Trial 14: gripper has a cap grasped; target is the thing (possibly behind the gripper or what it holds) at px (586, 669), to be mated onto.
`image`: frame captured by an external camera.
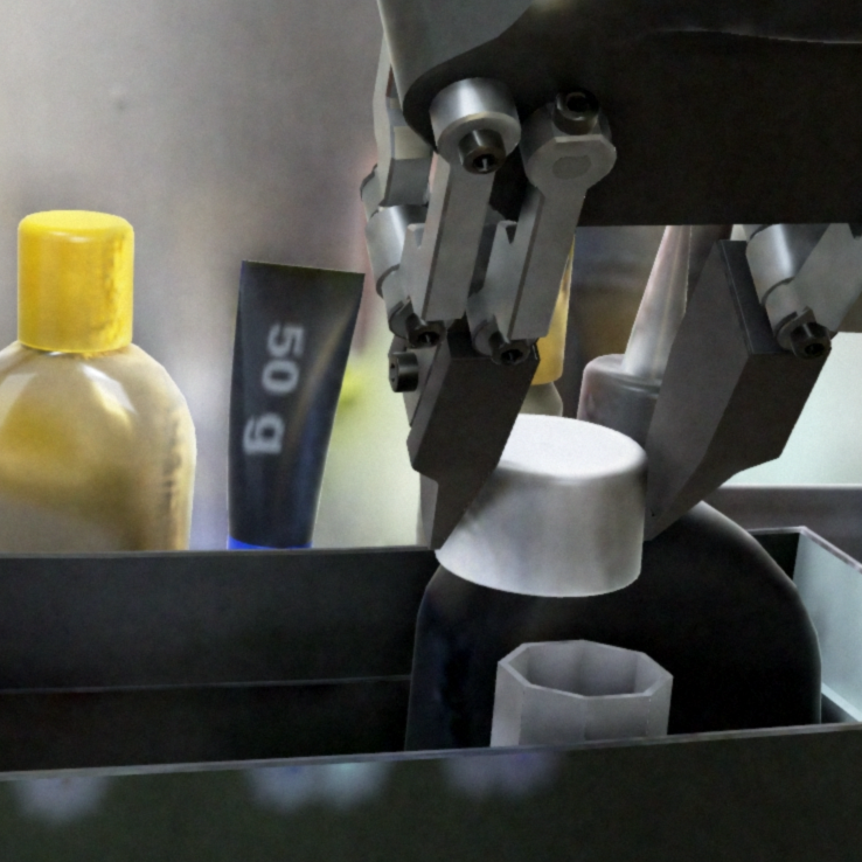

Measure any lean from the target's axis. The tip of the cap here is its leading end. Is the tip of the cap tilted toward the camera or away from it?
away

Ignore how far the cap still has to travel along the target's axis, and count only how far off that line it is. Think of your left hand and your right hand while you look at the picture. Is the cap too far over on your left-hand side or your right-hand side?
It's too far over on the left-hand side.

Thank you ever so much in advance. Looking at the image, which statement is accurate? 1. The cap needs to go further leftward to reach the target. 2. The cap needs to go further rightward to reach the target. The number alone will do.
2

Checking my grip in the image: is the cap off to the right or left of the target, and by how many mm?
Left, 9 mm
